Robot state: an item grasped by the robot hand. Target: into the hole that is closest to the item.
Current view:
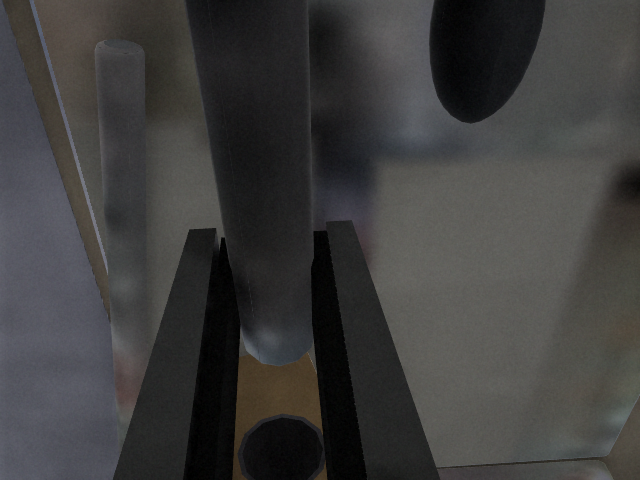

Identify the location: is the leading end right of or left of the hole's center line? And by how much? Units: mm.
Right, 1.0 mm
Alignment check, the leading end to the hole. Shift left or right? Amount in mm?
Left, 1.0 mm
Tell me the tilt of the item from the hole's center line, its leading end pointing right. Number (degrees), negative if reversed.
1
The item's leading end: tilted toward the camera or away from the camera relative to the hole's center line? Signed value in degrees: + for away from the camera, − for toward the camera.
8
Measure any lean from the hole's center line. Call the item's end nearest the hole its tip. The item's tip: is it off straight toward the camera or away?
Away, by 8°.
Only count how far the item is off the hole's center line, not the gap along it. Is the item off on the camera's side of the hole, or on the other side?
the camera's side
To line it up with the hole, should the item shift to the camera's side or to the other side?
the other side
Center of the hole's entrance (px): (282, 451)
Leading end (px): (279, 339)
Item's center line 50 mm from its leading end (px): (250, 41)
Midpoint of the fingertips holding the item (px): (274, 262)
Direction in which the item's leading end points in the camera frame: [0.01, 0.73, 0.68]
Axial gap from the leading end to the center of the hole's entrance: 34.5 mm
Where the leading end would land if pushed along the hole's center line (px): (288, 461)
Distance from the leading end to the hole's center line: 2.7 mm
